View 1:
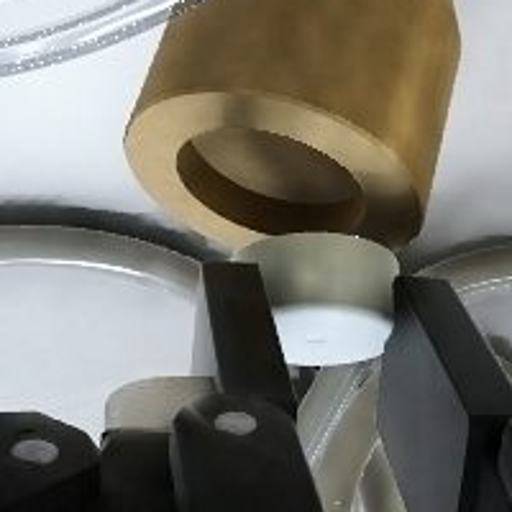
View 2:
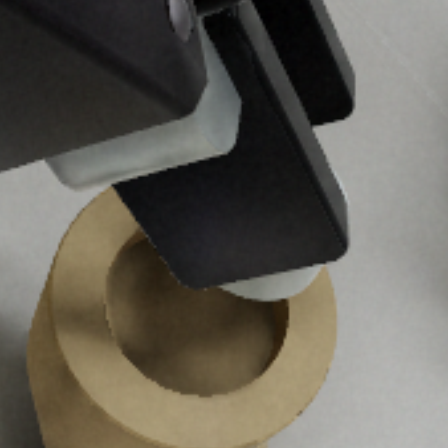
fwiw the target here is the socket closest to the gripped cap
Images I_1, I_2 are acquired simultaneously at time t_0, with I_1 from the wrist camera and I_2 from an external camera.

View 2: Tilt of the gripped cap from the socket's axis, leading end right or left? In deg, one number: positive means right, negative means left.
-6
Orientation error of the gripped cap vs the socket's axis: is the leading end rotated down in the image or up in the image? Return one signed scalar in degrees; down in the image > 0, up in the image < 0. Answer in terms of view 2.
+15
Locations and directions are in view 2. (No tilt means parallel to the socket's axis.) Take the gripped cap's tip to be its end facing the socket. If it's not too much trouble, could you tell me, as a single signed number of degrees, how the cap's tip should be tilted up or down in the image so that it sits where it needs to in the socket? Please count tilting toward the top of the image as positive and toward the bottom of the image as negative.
+15°
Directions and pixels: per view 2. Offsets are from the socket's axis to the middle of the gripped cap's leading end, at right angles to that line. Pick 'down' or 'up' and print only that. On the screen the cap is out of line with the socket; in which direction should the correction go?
down
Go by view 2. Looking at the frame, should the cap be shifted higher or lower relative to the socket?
Lower
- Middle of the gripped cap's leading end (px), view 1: (313, 265)
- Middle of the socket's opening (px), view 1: (269, 186)
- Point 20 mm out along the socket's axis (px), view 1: (229, 319)
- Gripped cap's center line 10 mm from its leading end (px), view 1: (315, 339)
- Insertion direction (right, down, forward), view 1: [0.30, -0.77, 0.57]
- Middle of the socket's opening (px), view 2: (198, 303)
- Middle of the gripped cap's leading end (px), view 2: (246, 232)
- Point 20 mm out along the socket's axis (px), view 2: (240, 248)
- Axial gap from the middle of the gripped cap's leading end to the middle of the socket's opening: 8 mm
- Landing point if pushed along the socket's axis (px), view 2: (230, 253)
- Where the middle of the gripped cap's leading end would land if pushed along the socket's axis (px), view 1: (326, 217)
